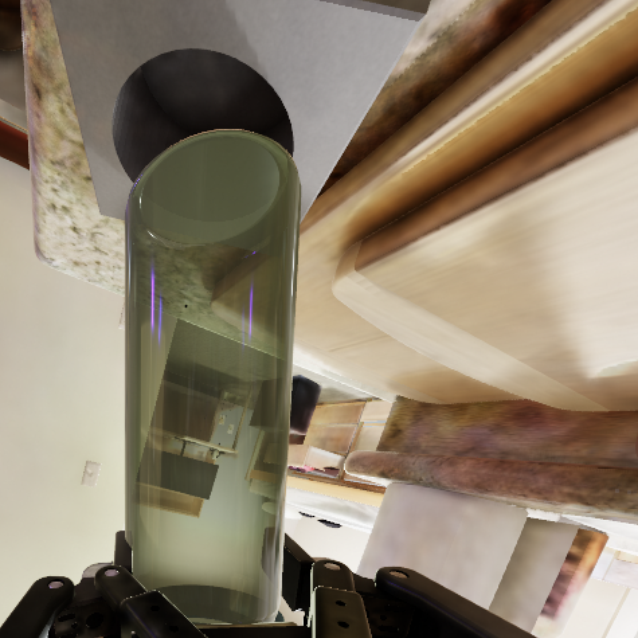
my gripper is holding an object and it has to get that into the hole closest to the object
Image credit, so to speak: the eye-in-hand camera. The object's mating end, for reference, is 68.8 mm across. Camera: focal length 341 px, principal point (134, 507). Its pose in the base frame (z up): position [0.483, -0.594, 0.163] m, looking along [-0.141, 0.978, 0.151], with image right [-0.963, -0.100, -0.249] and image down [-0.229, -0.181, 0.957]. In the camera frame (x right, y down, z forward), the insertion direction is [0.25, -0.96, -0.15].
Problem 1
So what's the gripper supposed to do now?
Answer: Tilt the object's tail end 14 degrees left and 3 degrees away from the camera, pivoting on its leading end. Shift the object 8 mm left and 4 mm toward the camera. Then guide it straight in.

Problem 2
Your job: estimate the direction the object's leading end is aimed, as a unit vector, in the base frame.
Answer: [0.24, 0.07, -0.97]

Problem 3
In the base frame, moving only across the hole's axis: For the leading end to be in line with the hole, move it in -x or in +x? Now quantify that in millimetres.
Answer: +x, 8 mm

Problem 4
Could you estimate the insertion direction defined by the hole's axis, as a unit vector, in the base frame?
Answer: [0.00, 0.00, -1.00]

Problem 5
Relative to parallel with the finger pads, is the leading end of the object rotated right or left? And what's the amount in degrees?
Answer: right, 2 degrees

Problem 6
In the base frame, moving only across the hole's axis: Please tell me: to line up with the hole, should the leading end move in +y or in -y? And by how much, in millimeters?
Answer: -y, 3 mm

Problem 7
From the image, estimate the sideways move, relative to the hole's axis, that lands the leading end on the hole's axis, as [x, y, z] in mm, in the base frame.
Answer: [8.4, -3.0, 0.0]
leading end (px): (208, 199)
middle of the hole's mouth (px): (199, 156)
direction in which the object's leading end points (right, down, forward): [0.00, -0.99, -0.11]
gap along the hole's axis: 11 mm
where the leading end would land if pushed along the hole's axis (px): (216, 170)
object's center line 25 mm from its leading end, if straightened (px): (192, 265)
